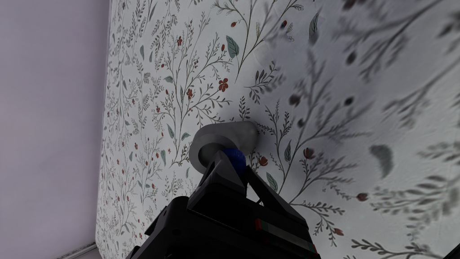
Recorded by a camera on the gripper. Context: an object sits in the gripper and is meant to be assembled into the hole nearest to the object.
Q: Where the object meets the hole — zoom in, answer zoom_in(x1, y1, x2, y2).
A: zoom_in(160, 90, 290, 220)
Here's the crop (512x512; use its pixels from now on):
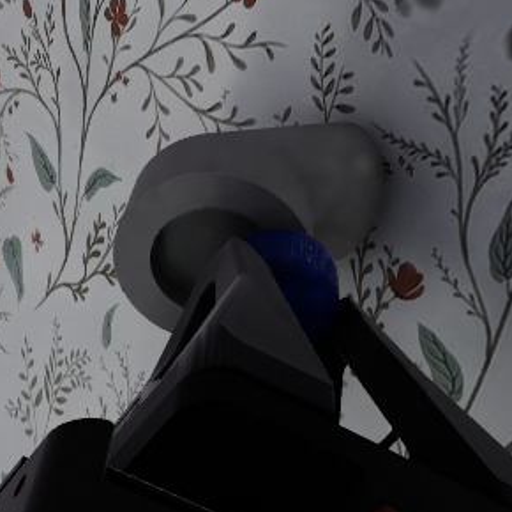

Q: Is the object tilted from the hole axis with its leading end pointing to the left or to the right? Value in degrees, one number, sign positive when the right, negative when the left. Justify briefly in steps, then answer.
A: Leading end at [277, 277]
10 mm back along its center line: [277, 304]
If it were straight, that would be at [277, 302]
The difference has a component of 0.8 px to the right
At about 4.18 px/mm, that's 0.8 / 4.18 = 0.2 mm
Its back end leans asin(0.2 / 10) = 1° that way, so its leading end points to the left
So: -1

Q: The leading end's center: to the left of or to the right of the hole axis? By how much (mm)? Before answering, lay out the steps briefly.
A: Leading end at [277, 277], hole at [213, 263]
Gap along the axis ≈ 1.8 mm
Pushed straight in, it lands at [277, 273]
Its miss has a component of 64.8 px to the right
Scale that way ≈ 3.97 px/mm
Offset = 64.8 / 3.97 = 16.3 mm
So: Right, 16.3 mm

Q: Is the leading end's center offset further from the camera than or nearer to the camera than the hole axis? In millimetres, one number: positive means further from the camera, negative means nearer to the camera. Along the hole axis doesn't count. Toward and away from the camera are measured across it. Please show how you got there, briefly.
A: Leading end at [277, 277], hole at [213, 263]
Gap along the axis ≈ 1.8 mm
Pushed straight in, it lands at [277, 273]
Its miss has a component of 4.9 px further from the camera
Scale that way ≈ 3.34 px/mm
Offset = 4.9 / 3.34 = 1.5 mm
So: +1.5

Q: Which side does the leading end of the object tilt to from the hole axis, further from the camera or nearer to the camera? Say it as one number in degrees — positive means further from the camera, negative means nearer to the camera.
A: -4

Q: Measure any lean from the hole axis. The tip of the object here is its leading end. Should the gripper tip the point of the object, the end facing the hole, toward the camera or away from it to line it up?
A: Away from it

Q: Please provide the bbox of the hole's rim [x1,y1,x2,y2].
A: [150, 208, 277, 315]

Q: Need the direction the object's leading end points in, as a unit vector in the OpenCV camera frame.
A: [0.00, -0.48, 0.87]
